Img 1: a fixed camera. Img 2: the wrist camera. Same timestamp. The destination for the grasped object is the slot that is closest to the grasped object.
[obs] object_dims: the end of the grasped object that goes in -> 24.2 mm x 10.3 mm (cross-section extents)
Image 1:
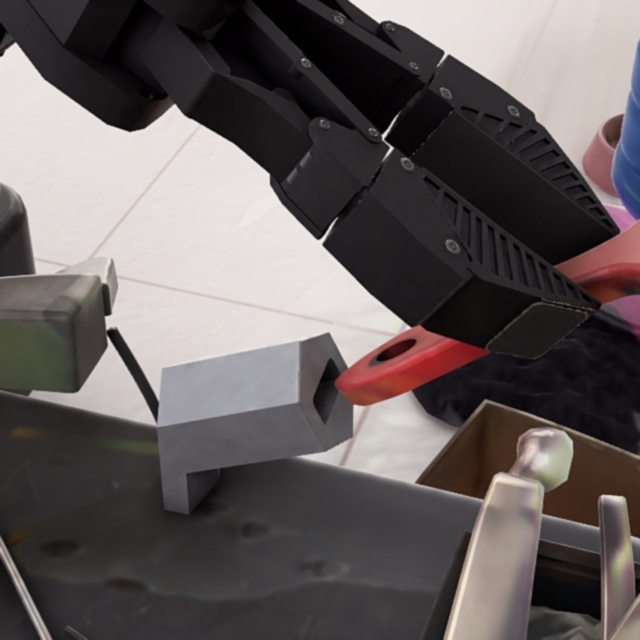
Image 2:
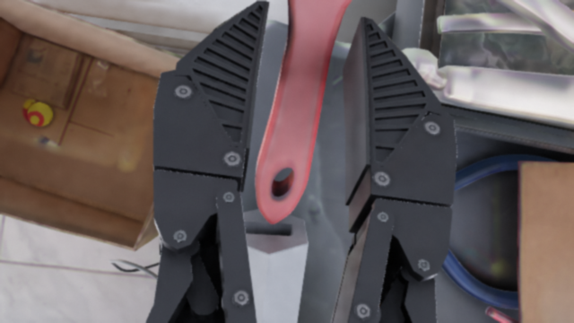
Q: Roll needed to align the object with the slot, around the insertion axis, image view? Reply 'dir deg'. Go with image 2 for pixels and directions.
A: ccw 2
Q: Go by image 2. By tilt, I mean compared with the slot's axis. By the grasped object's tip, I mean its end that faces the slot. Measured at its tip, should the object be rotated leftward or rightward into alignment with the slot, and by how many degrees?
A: Rightward, 4°
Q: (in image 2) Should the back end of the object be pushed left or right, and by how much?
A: Left, 4°
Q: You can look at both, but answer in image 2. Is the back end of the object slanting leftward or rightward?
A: It slants rightward.
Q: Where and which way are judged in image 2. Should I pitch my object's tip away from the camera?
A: No.
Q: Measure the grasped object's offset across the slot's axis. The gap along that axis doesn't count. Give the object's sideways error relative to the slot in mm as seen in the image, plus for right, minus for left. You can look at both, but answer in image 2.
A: +1.6 mm
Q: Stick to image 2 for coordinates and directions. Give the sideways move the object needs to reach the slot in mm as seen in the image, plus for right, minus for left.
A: -1.6 mm
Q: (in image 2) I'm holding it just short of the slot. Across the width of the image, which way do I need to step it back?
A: To the left.
